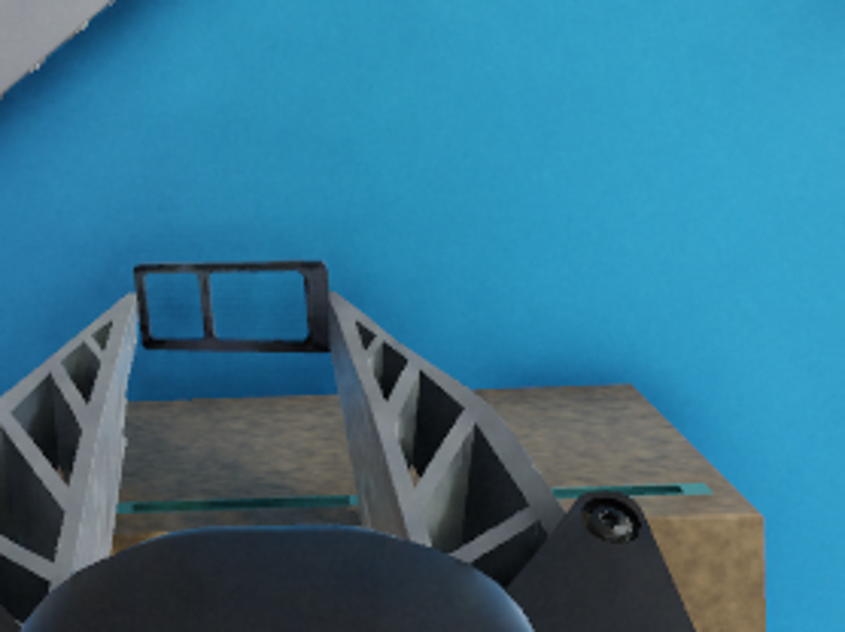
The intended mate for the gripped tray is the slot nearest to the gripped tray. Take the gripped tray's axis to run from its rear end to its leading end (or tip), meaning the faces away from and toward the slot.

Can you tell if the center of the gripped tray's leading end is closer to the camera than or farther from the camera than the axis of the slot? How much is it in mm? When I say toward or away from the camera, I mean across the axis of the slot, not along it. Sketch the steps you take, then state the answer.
Leading end at (236, 350), slot at (240, 504)
Gap along the axis ≈ 18.6 mm
Pushed straight in, it lands at (241, 465)
Its miss has a component of 38.7 px farther from the camera
Scale that way ≈ 2.95 px/mm
Offset = 38.7 / 2.95 = 13.1 mm
=> 13.1 mm farther
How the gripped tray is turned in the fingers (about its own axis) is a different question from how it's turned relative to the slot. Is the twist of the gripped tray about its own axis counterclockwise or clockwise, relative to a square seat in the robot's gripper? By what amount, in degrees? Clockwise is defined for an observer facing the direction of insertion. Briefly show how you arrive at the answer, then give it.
Across its leading end, its midline runs from (142, 348) to (333, 351)
Square in the fingers, that would run from (140, 354) to (333, 346)
So it's rolled about 9° clockwise
=> 9° clockwise
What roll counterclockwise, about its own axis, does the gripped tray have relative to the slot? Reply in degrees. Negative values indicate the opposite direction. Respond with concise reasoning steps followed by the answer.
Across its leading end, its midline runs from (142, 348) to (333, 351)
Matched to the slot, that would run from (140, 354) to (333, 346)
So it's rolled about 10° clockwise
=> -10
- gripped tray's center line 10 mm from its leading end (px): (233, 288)
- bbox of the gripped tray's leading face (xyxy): [141, 347, 333, 353]
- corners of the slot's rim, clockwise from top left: (132, 503), (348, 496), (351, 504), (131, 512)
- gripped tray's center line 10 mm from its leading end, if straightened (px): (234, 287)
